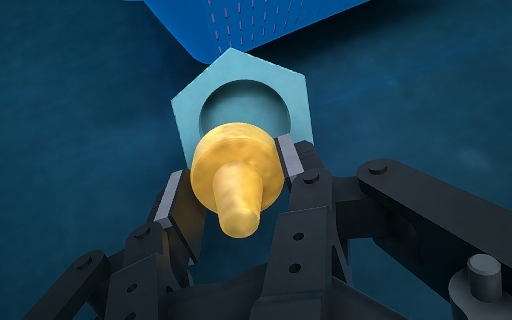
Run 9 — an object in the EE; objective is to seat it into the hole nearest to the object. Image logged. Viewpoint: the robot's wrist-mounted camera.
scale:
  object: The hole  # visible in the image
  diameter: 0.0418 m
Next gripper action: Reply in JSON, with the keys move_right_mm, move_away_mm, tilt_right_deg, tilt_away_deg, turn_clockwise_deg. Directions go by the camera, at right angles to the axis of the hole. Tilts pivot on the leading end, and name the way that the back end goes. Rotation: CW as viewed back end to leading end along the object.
{"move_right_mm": 4.3, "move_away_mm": -14.6, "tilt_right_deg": 0, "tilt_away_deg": -10, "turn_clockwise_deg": 0}
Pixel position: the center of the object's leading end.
(237, 161)
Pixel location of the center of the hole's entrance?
(245, 126)
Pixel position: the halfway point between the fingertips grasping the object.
(238, 178)
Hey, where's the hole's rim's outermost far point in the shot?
(246, 169)
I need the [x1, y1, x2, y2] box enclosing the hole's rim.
[198, 79, 290, 169]
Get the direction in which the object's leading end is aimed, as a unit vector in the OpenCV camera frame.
[-0.07, -0.48, 0.88]
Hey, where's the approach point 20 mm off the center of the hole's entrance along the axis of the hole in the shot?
(246, 137)
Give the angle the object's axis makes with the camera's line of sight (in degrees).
29
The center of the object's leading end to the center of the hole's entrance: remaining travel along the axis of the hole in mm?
Unclear from nearly end-on: about 0 to 13 mm. A look from the side would help.
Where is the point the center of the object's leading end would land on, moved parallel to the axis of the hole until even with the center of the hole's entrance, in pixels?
(237, 157)
